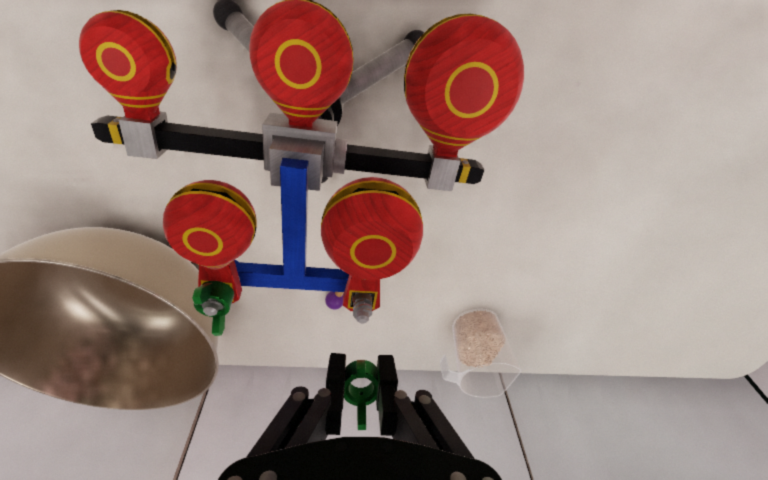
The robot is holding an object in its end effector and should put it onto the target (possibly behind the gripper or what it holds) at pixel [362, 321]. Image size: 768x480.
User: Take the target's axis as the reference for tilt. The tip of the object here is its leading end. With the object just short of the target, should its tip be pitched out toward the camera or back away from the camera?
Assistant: Out toward the camera
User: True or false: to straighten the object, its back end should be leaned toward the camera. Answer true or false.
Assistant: false
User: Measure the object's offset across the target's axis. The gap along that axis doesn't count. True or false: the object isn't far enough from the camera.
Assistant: False
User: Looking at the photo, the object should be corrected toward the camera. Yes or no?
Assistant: Yes
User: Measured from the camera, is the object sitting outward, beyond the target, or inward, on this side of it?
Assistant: Outward
